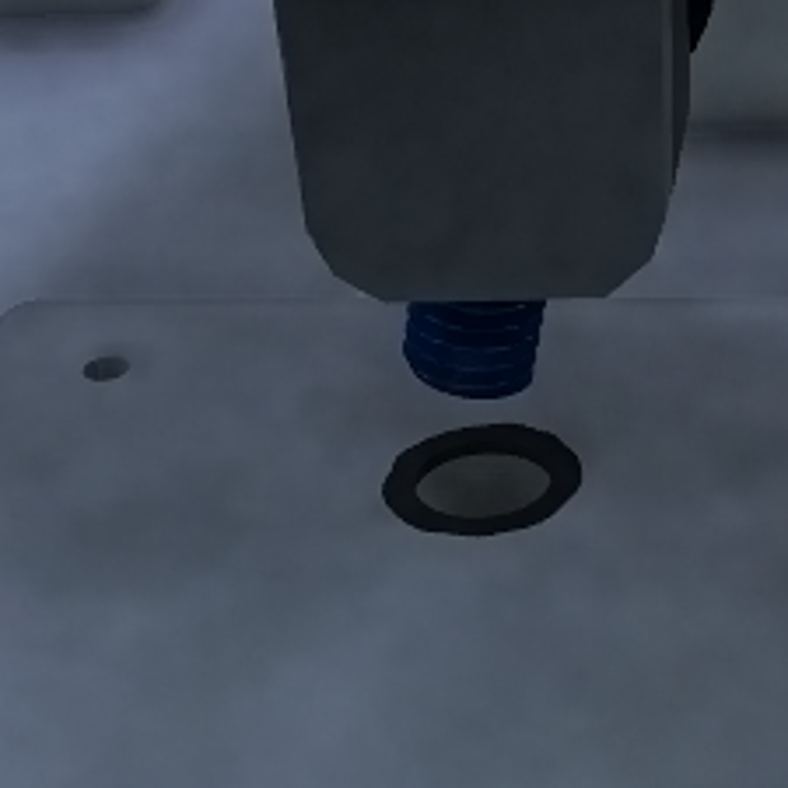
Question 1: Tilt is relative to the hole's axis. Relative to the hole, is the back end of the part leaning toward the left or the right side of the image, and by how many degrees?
Toward the right side, 11.2 degrees

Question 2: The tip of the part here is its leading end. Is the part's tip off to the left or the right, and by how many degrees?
The left, 11.2°
